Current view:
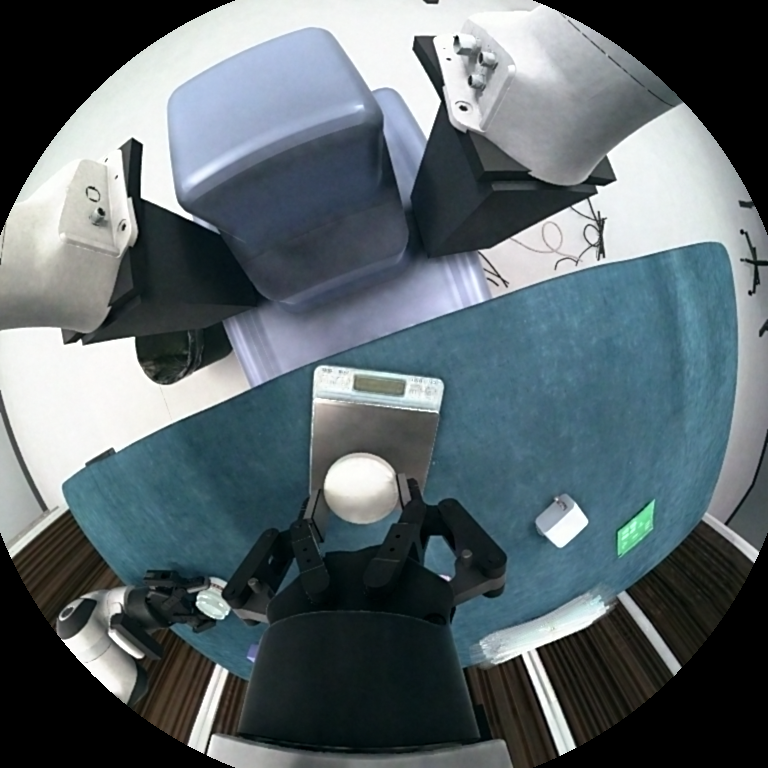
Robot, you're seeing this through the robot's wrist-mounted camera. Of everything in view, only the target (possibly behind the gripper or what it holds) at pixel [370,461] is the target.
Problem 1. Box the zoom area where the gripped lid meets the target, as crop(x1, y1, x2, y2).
crop(250, 330, 530, 610)
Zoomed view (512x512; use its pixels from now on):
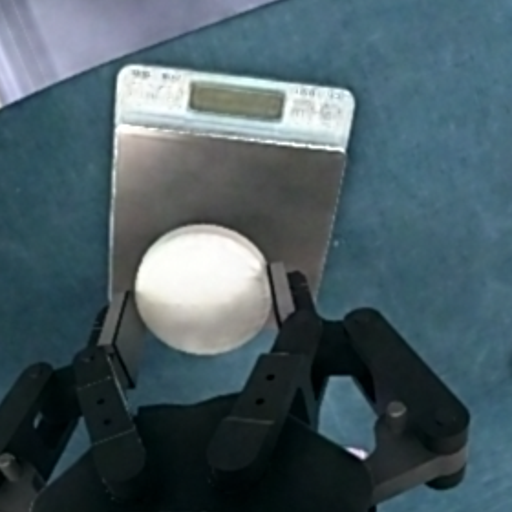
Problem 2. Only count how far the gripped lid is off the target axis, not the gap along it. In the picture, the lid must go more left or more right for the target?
More right
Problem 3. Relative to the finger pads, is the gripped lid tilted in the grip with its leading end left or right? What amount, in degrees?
Right, 0.7°
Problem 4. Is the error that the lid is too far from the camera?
Yes
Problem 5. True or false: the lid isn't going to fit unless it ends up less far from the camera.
True
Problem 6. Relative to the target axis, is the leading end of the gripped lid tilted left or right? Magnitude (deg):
Right, 1.9°
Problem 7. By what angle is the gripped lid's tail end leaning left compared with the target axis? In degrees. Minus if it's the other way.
1.9
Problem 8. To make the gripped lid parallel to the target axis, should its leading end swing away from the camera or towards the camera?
Towards
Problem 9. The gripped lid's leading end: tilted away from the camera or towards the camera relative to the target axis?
Away
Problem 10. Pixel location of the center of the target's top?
x=220, y=240
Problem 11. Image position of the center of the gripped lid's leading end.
x=204, y=286
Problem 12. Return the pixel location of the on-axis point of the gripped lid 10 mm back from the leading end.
x=202, y=297
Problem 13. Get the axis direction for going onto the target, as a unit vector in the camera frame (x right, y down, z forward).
[-0.03, -0.23, 0.97]
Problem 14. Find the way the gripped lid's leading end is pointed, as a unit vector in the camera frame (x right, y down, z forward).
[-0.01, -0.08, 1.00]
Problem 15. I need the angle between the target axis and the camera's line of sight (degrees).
28.8°
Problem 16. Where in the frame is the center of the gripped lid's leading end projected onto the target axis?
x=219, y=274
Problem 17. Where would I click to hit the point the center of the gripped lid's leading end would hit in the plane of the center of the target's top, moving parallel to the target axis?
x=206, y=252
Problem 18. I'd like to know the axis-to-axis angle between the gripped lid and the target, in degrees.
8.9°
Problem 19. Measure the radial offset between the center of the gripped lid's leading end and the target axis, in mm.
9.0 mm
